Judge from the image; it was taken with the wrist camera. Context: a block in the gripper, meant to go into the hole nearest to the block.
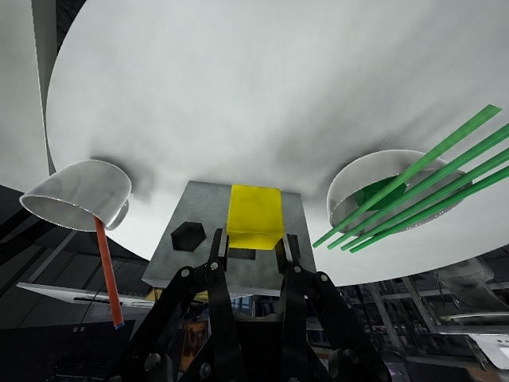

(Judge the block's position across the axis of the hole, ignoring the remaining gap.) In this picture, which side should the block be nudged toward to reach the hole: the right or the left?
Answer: It should be nudged toward the left.
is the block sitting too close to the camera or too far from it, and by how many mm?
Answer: too close to the camera, 6.3 mm
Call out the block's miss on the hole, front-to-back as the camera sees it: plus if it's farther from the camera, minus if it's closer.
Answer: -6.3 mm
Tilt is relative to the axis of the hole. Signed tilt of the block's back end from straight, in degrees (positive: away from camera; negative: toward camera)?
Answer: -7°
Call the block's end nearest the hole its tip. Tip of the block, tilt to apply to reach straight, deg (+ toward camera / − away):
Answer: 7°
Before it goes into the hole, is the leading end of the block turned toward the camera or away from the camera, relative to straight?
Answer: away
